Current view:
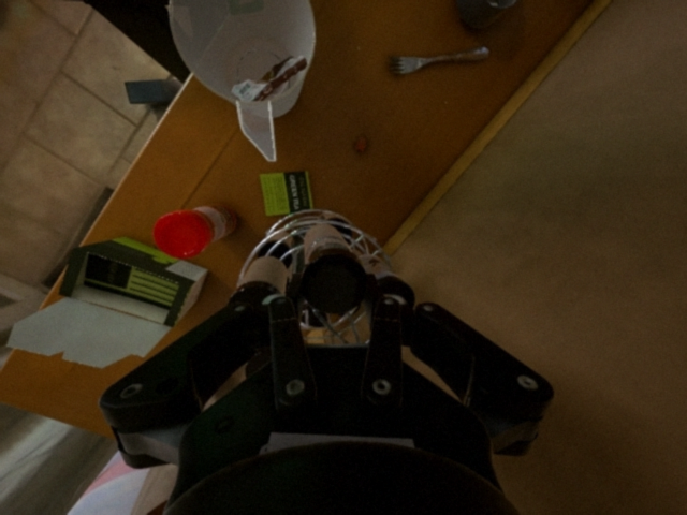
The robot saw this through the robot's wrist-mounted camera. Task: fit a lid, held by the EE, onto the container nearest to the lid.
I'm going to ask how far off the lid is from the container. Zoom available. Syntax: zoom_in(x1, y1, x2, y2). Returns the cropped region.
zoom_in(270, 210, 400, 340)
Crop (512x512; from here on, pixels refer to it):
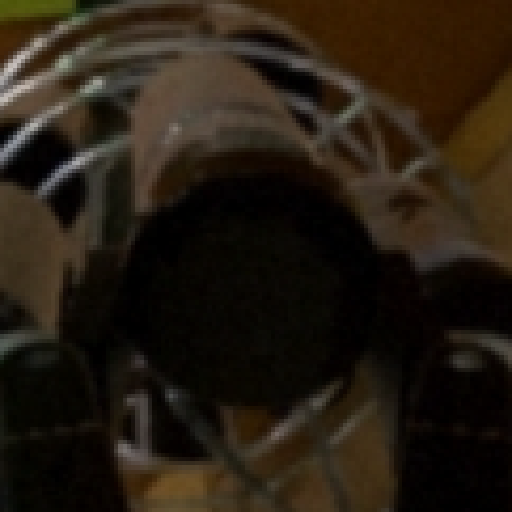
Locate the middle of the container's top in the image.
(233, 198)
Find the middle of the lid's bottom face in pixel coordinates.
(252, 265)
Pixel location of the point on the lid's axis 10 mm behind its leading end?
(253, 292)
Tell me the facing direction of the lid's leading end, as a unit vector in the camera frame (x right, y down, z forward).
[-0.04, -0.38, 0.92]
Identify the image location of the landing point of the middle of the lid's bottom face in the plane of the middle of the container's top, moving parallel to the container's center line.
(226, 189)
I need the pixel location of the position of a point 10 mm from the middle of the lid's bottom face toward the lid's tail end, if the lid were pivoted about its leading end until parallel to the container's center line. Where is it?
(260, 287)
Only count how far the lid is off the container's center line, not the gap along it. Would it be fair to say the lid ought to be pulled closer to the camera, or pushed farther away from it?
pushed
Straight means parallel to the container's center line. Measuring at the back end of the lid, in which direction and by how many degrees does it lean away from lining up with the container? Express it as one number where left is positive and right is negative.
+8.1°
